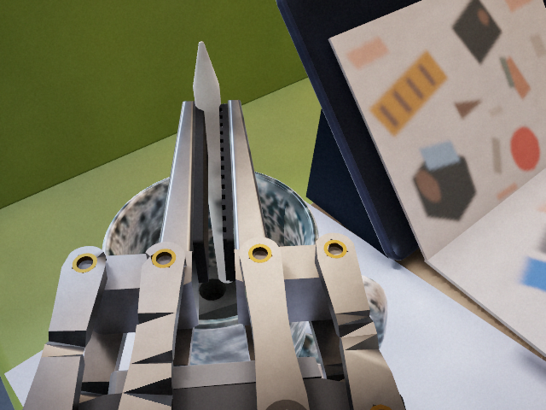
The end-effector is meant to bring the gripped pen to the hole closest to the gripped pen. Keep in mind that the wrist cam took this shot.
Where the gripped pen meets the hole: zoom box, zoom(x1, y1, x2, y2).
zoom(170, 240, 280, 350)
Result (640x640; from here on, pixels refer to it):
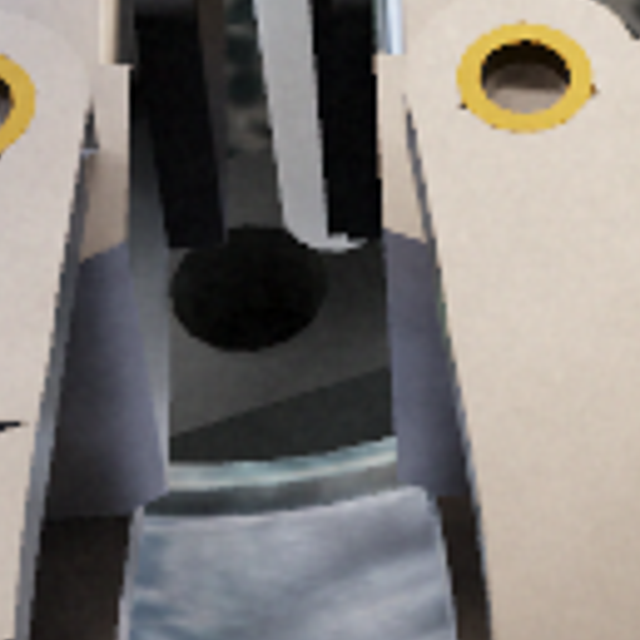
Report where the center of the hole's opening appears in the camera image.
(248, 287)
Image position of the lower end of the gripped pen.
(337, 220)
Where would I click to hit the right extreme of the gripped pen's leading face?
(385, 212)
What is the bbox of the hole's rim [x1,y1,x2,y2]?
[170, 225, 326, 351]
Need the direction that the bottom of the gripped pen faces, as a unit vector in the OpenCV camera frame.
[0.00, 0.69, 0.73]
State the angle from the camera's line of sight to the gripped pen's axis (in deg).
36 degrees
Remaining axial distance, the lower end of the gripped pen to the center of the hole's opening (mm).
2.0 mm
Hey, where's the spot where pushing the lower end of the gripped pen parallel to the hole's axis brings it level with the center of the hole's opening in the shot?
(338, 234)
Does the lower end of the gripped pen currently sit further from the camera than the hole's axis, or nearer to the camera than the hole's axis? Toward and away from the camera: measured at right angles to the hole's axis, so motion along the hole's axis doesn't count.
Further
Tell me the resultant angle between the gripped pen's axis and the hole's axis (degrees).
4 degrees
